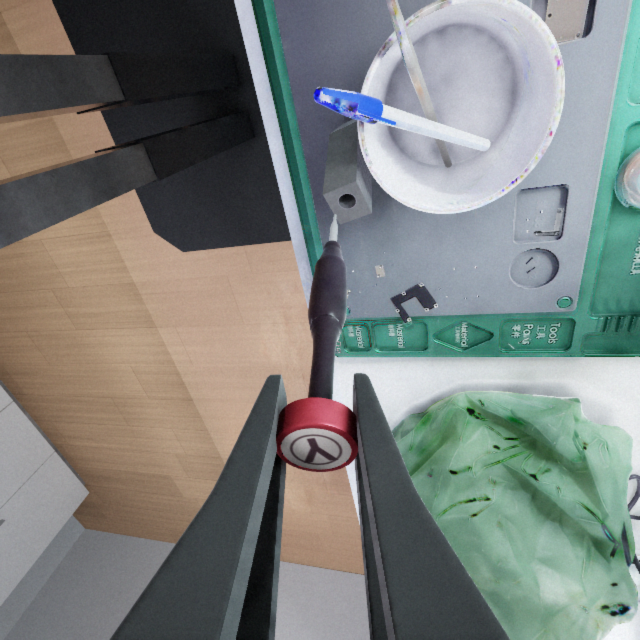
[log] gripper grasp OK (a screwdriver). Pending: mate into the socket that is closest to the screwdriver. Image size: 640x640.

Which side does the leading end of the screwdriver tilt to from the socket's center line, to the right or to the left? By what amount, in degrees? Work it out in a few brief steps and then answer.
Leading end at [335, 214]
50 mm back along its center line: [331, 266]
If it were straight, that would be at [329, 291]
The difference has a component of 0.7 px to the right
At about 2.53 px/mm, that's 0.7 / 2.53 = 0.3 mm
Its rear end leans asin(0.3 / 50) = 0° that way
=> 0°
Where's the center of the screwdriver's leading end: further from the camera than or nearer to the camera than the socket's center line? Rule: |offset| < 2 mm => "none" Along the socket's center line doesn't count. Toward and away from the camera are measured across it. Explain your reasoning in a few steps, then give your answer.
Leading end at [335, 214], socket at [347, 201]
Gap along the axis ≈ 7.0 mm
Pushed straight in, it lands at [335, 205]
Its miss has a component of 4.8 px further from the camera
Scale that way ≈ 1.71 px/mm
Offset = 4.8 / 1.71 = 2.8 mm
=> Further
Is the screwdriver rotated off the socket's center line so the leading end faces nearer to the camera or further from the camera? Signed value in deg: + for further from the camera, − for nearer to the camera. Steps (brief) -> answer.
Leading end at [335, 214]
50 mm back along its center line: [331, 266]
If it were straight, that would be at [329, 291]
The difference has a component of 22.5 px nearer to the camera
At about 1.73 px/mm, that's 22.5 / 1.73 = 13.0 mm
Its rear end leans asin(13.0 / 50) = 15° that way, so its leading end points further from the camera
=> 15
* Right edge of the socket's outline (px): [355, 201]
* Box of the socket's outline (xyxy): [338, 193, 355, 208]
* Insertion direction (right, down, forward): [0.07, -0.80, 0.60]
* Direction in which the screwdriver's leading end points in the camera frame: [0.06, -0.61, 0.79]
